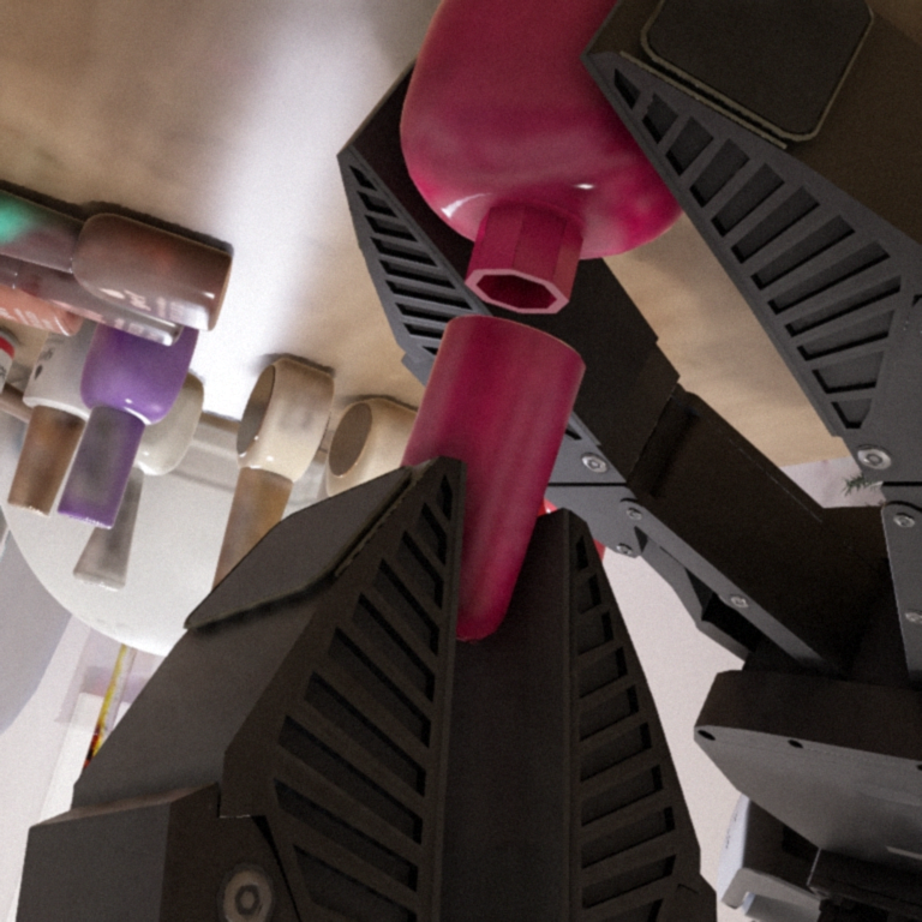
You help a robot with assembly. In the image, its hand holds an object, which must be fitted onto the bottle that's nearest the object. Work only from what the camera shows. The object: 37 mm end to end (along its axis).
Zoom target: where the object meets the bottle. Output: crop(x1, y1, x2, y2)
crop(310, 240, 690, 620)
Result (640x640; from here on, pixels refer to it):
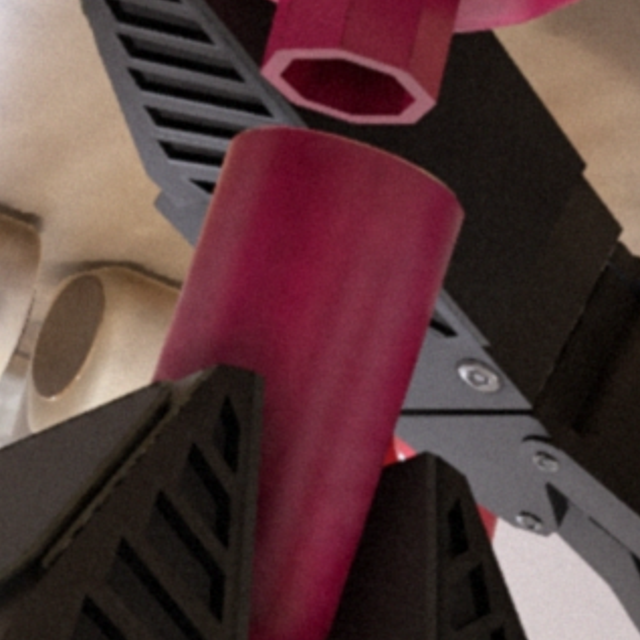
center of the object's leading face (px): (349, 174)
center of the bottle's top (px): (347, 88)
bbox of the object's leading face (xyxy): [233, 122, 467, 221]
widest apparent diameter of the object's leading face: 245 px
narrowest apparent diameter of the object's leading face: 67 px
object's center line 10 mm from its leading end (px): (307, 301)
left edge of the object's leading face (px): (232, 136)
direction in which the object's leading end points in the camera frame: [0.31, -0.94, 0.16]
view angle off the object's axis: 74°
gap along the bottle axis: 7.5 mm
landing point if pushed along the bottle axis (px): (372, 81)
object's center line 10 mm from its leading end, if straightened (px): (317, 301)
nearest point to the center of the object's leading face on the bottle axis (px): (324, 179)
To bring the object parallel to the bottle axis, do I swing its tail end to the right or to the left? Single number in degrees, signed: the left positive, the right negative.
-4
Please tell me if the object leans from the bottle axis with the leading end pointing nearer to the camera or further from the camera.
nearer
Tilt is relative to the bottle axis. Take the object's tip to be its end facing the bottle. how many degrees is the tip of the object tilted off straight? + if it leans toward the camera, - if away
+4°
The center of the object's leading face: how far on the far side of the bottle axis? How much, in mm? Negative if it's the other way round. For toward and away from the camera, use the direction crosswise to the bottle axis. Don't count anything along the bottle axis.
-2.5
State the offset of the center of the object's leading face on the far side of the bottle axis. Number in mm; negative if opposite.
-2.5
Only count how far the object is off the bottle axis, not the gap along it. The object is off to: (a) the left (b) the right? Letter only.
b
